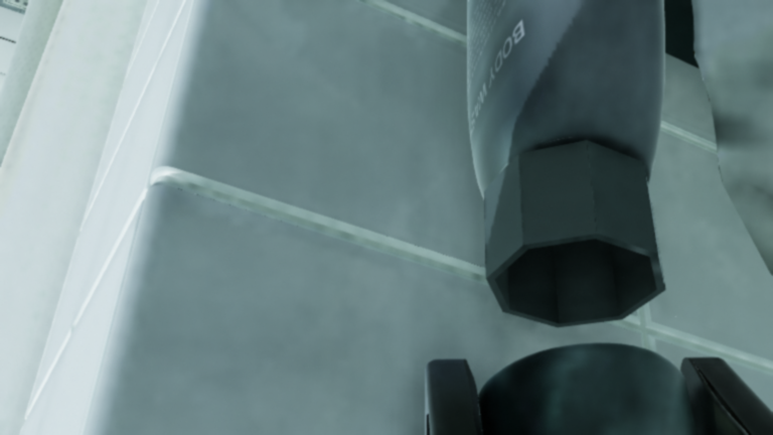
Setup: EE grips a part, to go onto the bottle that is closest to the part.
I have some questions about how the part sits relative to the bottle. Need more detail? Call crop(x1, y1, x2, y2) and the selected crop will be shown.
crop(400, 125, 710, 435)
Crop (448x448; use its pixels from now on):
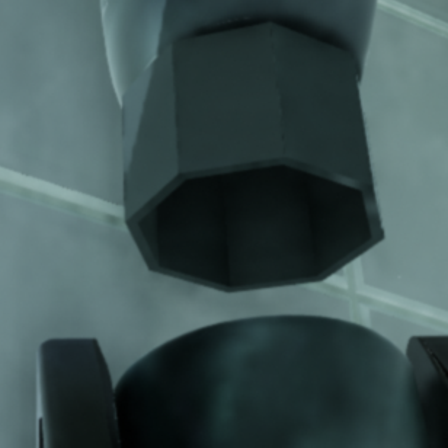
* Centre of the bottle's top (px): (256,230)
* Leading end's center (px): (257,379)
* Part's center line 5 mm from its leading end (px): (263,418)
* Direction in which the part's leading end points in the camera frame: [-0.01, -0.81, 0.59]
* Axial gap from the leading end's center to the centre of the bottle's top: 15 mm
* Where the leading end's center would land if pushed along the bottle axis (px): (248,272)

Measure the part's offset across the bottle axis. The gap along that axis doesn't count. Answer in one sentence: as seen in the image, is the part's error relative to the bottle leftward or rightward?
Its error is leftward.

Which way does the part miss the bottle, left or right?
left

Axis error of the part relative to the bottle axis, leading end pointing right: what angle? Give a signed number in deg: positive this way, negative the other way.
-3

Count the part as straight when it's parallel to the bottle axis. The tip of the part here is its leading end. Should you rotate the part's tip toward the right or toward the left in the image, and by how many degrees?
Toward the right, 3°

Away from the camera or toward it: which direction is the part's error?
Away from the camera.

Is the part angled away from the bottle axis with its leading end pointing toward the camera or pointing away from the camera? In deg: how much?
0°
